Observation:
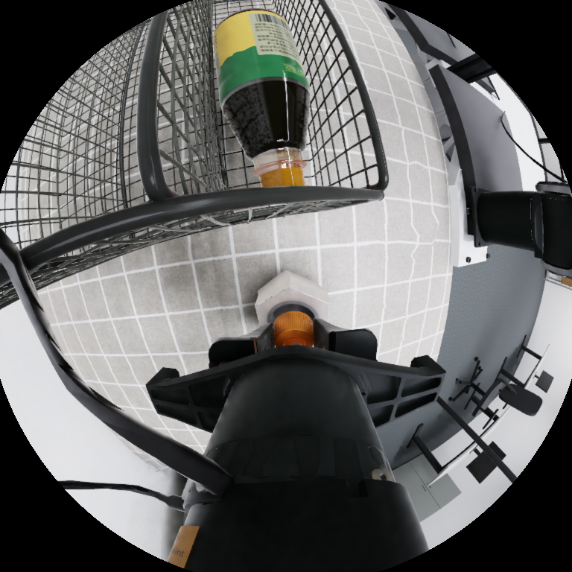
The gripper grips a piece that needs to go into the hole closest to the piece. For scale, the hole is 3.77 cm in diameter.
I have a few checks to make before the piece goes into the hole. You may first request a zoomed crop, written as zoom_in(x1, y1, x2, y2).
zoom_in(250, 270, 350, 370)
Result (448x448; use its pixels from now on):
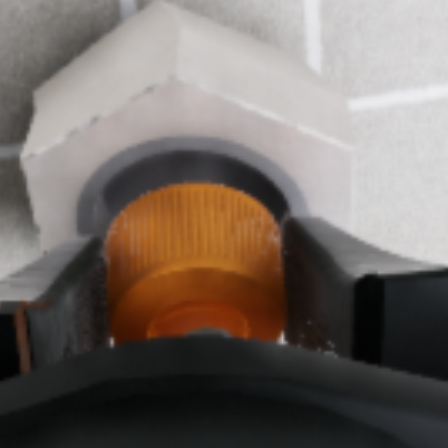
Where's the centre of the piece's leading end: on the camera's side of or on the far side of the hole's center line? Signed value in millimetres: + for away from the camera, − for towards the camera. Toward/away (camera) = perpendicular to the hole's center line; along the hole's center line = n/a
-2
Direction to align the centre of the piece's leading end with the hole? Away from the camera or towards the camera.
Away
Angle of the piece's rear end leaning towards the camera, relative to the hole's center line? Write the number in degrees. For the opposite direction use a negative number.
2
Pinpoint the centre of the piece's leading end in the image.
(193, 249)
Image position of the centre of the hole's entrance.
(192, 229)
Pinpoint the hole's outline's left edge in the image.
(92, 220)
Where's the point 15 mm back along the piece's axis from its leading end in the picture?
(197, 309)
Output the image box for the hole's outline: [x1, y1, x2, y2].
[93, 150, 293, 297]
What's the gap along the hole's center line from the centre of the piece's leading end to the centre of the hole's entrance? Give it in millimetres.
7 mm
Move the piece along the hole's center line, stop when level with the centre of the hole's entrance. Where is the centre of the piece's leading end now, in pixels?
(195, 222)
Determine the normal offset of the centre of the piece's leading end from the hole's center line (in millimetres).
2 mm
